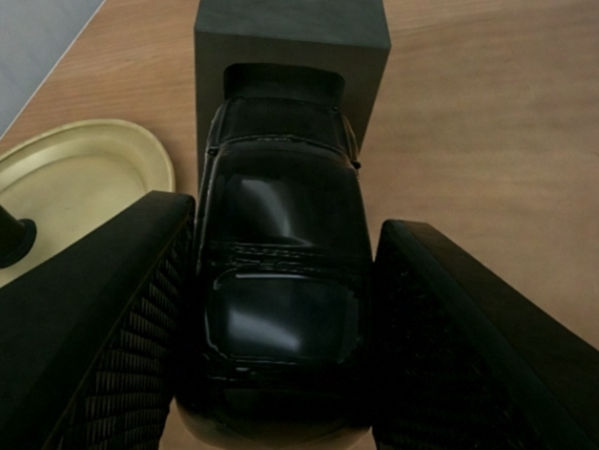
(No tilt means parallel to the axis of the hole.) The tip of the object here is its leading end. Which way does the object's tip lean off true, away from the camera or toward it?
Away

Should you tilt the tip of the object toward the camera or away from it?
toward

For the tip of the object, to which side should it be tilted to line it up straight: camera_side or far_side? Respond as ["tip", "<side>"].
["tip", "camera_side"]

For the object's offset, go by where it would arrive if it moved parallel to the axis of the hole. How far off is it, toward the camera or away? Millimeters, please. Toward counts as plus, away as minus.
+5 mm

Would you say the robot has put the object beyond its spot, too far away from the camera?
No

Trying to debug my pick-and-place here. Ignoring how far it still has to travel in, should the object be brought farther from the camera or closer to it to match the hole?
Farther
